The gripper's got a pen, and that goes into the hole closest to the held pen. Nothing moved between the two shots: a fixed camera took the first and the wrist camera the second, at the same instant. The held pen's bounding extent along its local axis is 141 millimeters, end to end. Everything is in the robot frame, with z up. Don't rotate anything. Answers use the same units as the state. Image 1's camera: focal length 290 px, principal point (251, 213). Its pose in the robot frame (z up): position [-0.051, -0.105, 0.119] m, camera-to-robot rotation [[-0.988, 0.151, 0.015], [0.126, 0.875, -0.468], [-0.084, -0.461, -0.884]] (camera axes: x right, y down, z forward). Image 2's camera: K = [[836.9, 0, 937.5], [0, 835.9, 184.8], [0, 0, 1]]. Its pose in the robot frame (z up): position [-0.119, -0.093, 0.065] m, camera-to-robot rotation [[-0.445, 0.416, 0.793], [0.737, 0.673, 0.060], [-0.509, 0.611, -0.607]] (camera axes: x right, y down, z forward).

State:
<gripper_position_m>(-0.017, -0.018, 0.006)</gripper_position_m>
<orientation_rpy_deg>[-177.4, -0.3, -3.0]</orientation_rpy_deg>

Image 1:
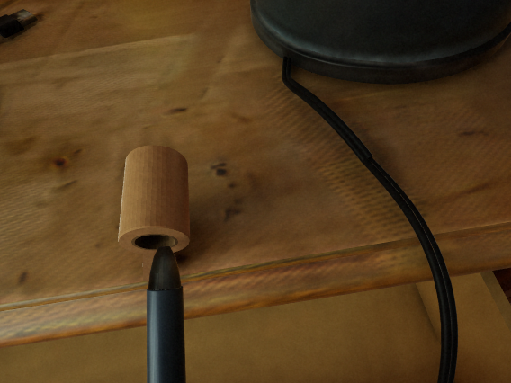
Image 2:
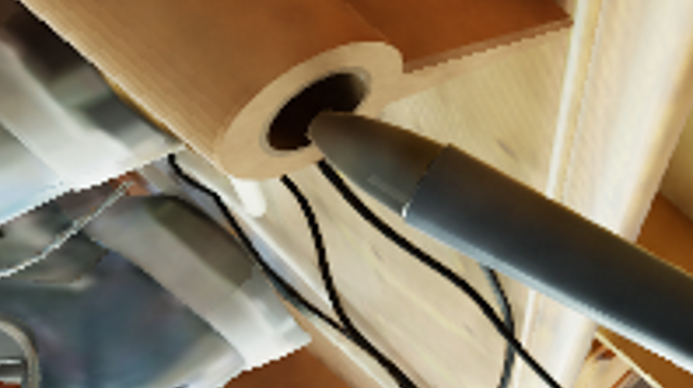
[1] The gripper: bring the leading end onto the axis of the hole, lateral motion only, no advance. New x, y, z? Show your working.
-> Now at (-0.017, -0.018, 0.006)
Move by (0.004, 0.000, -0.002)
x: -0.017 + 0.004 = -0.013
y: -0.018 + 0.000 = -0.018
z: 0.006 - 0.002 = 0.004
Answer: (-0.013, -0.018, 0.004)
